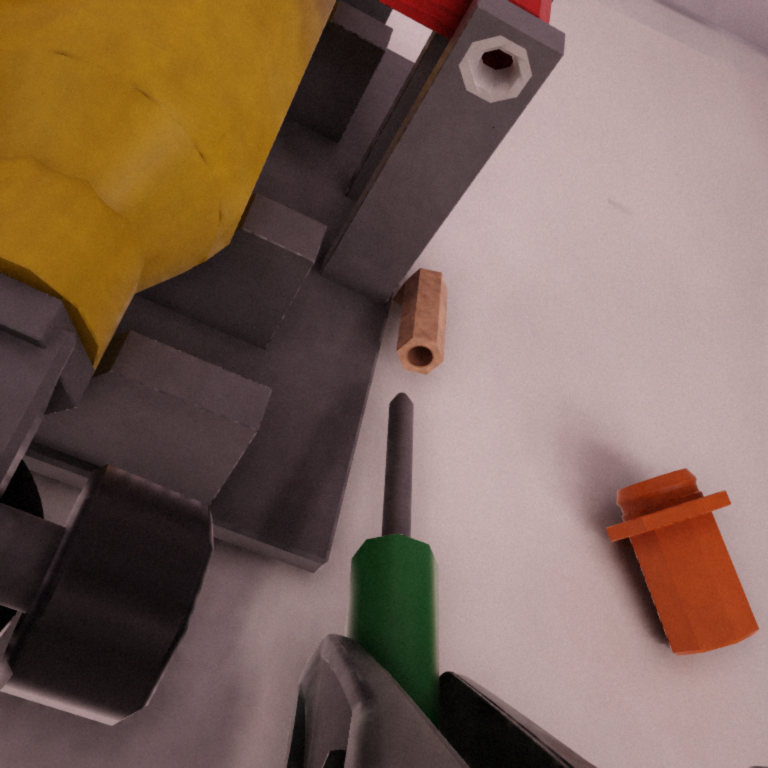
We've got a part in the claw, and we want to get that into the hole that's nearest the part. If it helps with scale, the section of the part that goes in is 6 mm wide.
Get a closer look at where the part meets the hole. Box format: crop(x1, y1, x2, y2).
crop(320, 270, 520, 470)
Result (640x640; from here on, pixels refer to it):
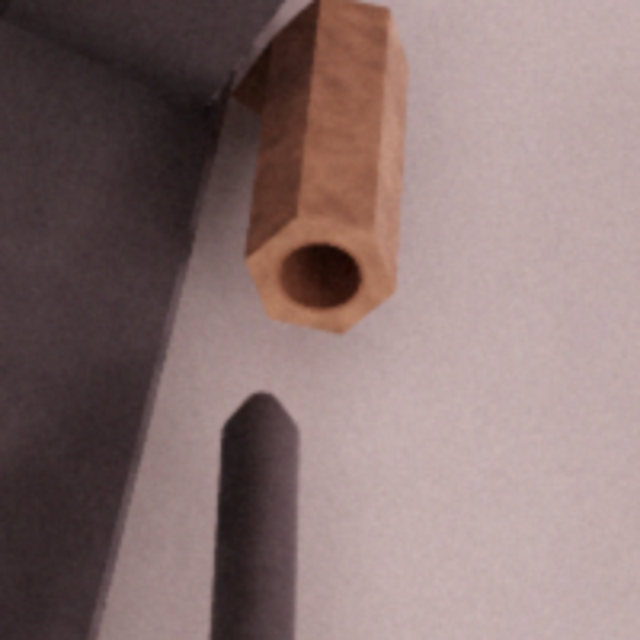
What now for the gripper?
Tilt the part's back end 3° to the left, pivoting on its leading end. Shift the part 3.5 mm to the right and 2.1 mm nearer to the camera. Then guide it straight in.
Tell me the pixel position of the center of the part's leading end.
(262, 402)
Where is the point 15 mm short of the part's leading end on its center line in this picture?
(256, 537)
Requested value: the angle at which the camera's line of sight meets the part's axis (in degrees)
41
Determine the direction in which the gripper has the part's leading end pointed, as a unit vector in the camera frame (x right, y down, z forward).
[0.04, -0.64, 0.76]
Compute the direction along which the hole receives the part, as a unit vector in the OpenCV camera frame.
[0.09, -0.63, 0.77]
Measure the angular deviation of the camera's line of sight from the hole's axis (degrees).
37
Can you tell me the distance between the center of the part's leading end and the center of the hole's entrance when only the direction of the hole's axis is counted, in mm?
13.8
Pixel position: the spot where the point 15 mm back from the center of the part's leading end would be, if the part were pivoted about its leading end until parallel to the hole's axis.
(247, 535)
